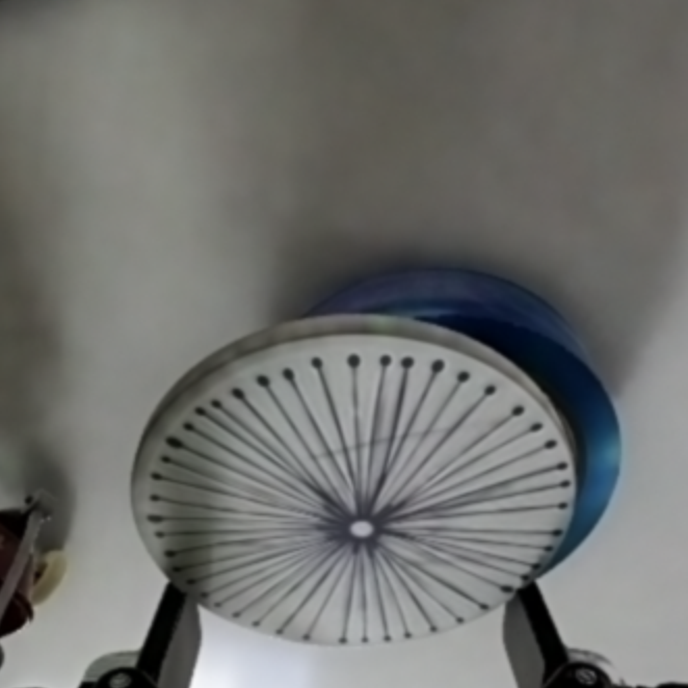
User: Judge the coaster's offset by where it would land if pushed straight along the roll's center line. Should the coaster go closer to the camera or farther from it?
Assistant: Farther

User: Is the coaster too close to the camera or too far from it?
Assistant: Too close

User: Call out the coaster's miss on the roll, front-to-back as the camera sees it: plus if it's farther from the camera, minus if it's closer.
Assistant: -6.9 mm

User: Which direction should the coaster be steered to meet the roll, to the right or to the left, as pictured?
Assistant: It should be steered to the right.

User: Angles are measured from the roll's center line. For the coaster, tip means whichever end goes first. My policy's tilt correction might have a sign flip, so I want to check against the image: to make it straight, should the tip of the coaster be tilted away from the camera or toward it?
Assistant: The tip should be tilted away from the camera.

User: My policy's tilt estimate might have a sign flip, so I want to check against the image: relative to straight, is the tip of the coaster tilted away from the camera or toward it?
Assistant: The tip is tilted toward the camera.

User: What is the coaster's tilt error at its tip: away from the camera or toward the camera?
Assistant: The tip is off by 4° toward the camera.
